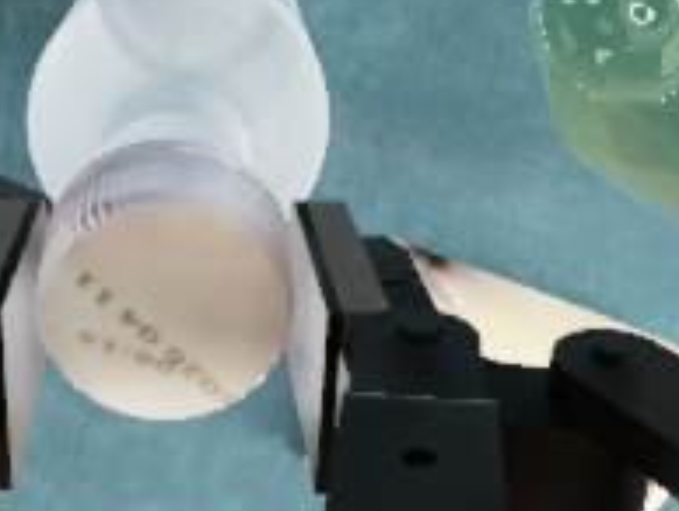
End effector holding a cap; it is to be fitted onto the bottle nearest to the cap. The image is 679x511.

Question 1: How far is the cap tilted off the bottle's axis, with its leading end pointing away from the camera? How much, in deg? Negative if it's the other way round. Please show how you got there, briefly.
If it were straight, the cap would be seen about 22° from end-on
It's seen about 26° from end-on
Its rear end leans 26 - 22 = 4° further from the camera, so its leading end points nearer to the camera
=> -4

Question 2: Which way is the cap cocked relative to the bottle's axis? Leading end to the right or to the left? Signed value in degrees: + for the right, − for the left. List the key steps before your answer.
Leading end at (167, 252)
10 mm back along its center line: (166, 287)
If it were straight, that would be at (165, 282)
The difference has a component of 2.0 px to the right
At about 7.92 px/mm, that's 2.0 / 7.92 = 0.3 mm
Its rear end leans asin(0.3 / 10) = 2° that way, so its leading end points to the left
=> -2
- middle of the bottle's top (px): (170, 189)
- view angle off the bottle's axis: 19°
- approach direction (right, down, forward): [0.08, -0.24, 0.97]
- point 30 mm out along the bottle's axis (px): (164, 263)
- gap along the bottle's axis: 27.5 mm
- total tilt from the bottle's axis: 4°
